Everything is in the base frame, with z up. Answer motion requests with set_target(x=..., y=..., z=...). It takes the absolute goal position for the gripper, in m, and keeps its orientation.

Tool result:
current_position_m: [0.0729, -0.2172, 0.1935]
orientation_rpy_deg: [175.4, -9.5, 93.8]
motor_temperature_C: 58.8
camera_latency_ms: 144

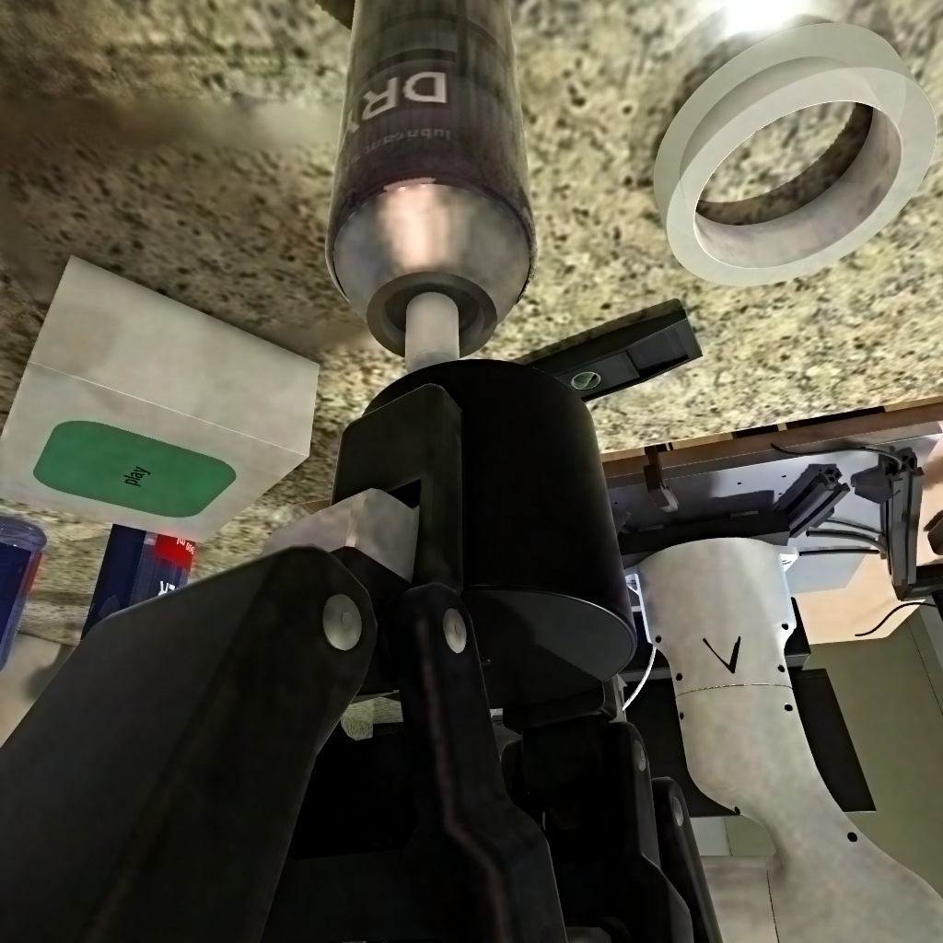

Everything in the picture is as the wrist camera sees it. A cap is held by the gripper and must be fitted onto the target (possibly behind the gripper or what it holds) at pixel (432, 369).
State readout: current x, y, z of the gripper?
[0.0729, -0.2172, 0.1935]
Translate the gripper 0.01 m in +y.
set_target(x=0.0729, y=-0.2072, z=0.1935)
